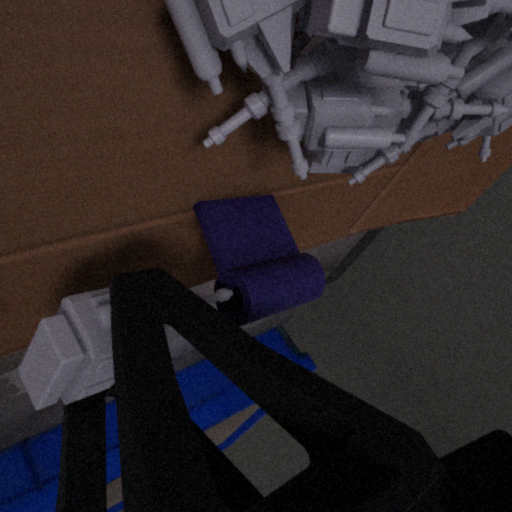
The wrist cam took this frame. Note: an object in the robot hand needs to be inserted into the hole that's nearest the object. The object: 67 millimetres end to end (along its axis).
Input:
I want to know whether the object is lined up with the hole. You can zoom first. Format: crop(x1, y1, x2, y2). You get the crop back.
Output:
crop(180, 240, 280, 340)
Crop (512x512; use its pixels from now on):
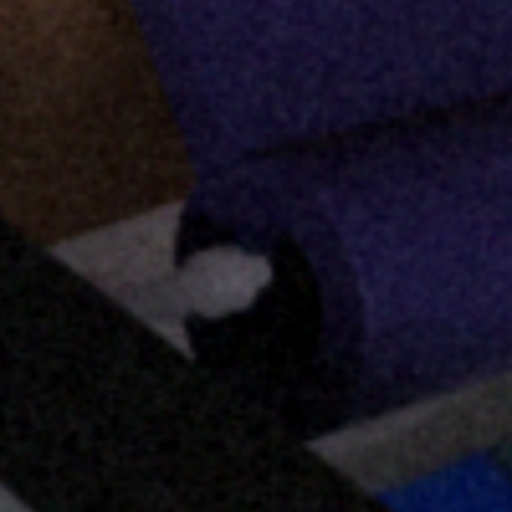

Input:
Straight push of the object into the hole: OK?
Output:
Not yet. Tilt the object's back end 5° away from the viewer, pivoting on its leading end. Move the object 2.0 mm toward the bottom of the picture and 2.7 mm away from the viewer. Then guide it straight in.

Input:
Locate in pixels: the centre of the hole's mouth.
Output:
(265, 299)

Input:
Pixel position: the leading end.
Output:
(259, 270)

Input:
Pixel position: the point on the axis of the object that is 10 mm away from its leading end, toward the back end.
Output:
(148, 301)

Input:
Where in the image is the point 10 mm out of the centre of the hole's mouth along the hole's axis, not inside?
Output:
(148, 333)

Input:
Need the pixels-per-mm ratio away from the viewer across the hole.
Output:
9.2

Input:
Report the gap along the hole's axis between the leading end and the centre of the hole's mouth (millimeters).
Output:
2.0 mm

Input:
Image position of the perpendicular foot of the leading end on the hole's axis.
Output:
(242, 306)

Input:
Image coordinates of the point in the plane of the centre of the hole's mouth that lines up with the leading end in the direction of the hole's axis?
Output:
(281, 263)

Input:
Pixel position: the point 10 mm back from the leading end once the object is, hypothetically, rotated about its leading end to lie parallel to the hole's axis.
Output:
(139, 303)
